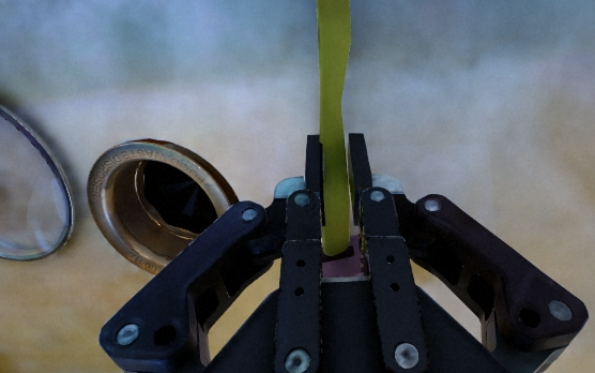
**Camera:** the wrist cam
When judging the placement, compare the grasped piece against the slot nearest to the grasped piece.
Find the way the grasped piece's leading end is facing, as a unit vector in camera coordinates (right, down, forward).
[0.02, 0.90, 0.43]
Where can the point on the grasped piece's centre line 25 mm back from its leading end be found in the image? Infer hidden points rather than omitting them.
[335, 212]
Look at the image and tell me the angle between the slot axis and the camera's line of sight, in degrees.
32°
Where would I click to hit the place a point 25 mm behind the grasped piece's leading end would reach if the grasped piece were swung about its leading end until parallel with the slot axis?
[330, 224]
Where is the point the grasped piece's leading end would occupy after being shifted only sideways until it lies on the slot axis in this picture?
[336, 253]
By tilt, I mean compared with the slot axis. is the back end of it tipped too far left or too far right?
right
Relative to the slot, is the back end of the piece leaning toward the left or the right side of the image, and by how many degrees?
Toward the right side, 8 degrees
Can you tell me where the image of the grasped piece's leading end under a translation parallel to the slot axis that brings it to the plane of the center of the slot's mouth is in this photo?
[336, 254]
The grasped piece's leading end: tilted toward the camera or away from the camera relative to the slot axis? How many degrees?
toward, 18°
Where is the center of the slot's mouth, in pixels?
[336, 254]
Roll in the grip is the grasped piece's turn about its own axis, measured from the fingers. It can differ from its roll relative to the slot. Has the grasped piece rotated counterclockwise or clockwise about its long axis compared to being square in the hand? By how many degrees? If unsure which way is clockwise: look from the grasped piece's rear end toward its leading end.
counterclockwise, 25°
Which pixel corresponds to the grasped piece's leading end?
[336, 253]
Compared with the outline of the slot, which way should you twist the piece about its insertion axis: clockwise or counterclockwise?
Twist it clockwise.
